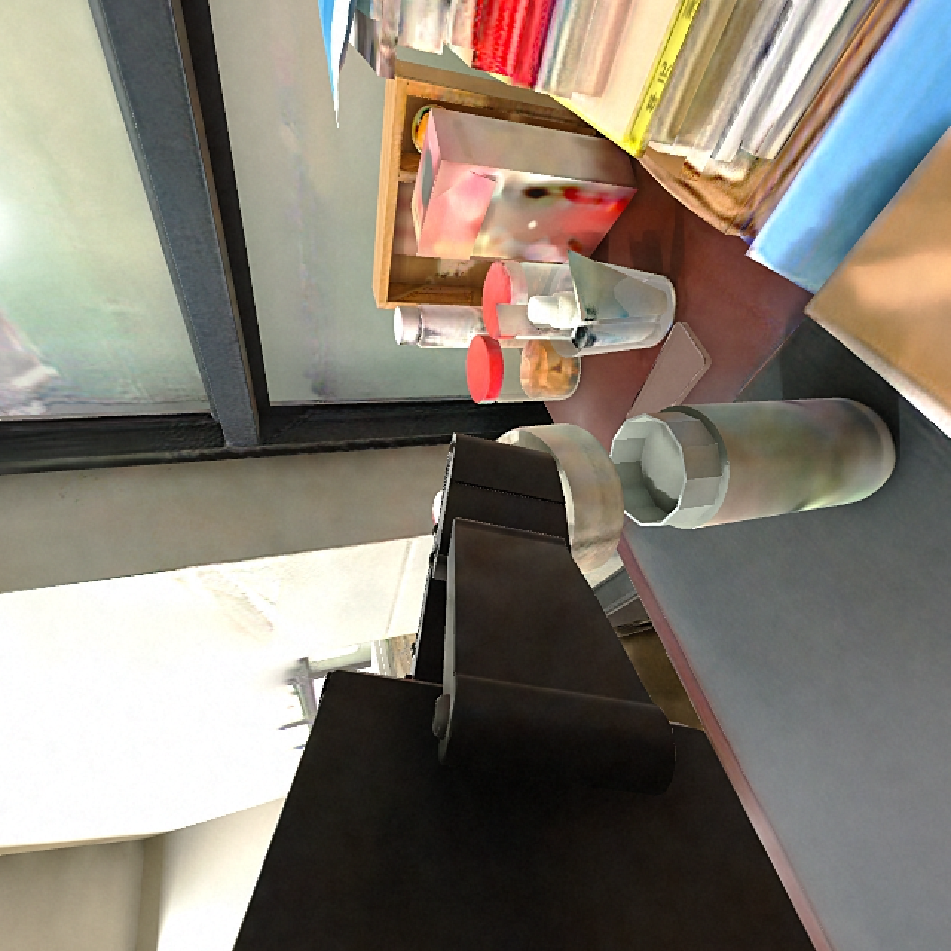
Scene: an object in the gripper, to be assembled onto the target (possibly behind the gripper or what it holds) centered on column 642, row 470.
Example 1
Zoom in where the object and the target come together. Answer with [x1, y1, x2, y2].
[460, 310, 840, 690]
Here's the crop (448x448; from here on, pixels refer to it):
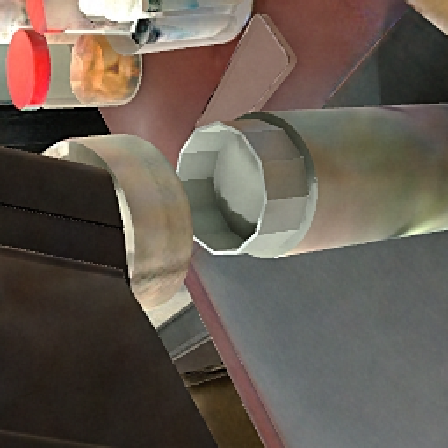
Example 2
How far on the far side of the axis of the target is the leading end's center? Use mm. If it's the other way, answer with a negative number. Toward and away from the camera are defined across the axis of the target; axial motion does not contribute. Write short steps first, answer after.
Leading end at x=122, y=222, target at x=215, y=189
Gap along the axis ≈ 54.9 mm
Pushed straight on, it lands at x=249, y=207
Its miss has a component of 31.1 px towards the camera
Scale that way ≈ 1.77 px/mm
Offset = 31.1 / 1.77 = 17.6 mm
=> -17.6
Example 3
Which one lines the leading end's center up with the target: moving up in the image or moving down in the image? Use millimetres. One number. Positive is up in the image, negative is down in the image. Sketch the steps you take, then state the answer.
Leading end at x=122, y=222, target at x=215, y=189
Gap along the axis ≈ 54.9 mm
Pushed straight on, it lands at x=249, y=207
Its miss has a component of 21.9 px down in the image
Scale that way ≈ 2.54 px/mm
Offset = 21.9 / 2.54 = 8.6 mm
=> +8.6
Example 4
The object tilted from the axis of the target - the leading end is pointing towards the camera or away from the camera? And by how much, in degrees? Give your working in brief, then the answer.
Leading end at x=122, y=222
10 mm back along its center line: x=100, y=226
If it were straight, that would be at x=97, y=226
The difference has a component of 2.8 px towards the camera
At about 1.39 px/mm, that's 2.8 / 1.39 = 2.0 mm
Its back end leans asin(2.0 / 10) = 12° that way, so its leading end points away from the camera
=> 12 degrees away
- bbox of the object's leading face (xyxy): [68, 133, 193, 311]
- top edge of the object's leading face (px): x=110, y=135
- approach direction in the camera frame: [0.94, -0.09, 0.34]
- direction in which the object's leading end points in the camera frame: [0.85, -0.10, 0.52]
